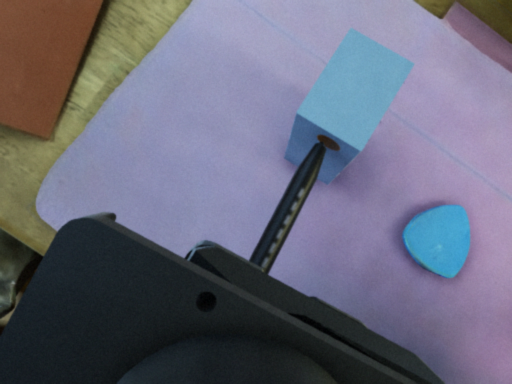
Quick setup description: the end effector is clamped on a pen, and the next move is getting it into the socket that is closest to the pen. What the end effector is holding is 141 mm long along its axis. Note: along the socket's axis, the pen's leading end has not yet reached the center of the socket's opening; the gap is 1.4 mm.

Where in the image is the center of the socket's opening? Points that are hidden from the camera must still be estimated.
(328, 142)
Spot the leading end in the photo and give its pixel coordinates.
(323, 141)
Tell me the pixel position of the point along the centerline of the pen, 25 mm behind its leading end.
(298, 189)
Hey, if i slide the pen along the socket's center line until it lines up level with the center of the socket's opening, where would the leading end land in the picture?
(324, 138)
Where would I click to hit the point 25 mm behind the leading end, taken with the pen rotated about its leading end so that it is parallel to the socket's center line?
(295, 186)
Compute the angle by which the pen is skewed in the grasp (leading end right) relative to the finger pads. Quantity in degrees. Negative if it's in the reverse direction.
-1
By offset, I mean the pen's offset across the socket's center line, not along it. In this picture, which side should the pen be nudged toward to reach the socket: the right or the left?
It should be nudged toward the right.
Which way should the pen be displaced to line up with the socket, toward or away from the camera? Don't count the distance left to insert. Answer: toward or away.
away
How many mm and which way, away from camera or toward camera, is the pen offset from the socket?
2.1 mm toward the camera.
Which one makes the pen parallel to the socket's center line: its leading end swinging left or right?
Right
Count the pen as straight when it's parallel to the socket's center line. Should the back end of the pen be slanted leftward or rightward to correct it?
It should be slanted leftward.
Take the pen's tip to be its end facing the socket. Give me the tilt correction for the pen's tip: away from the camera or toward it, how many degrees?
Away from the camera, 3°
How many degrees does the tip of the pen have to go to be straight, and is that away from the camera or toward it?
3°, away from the camera
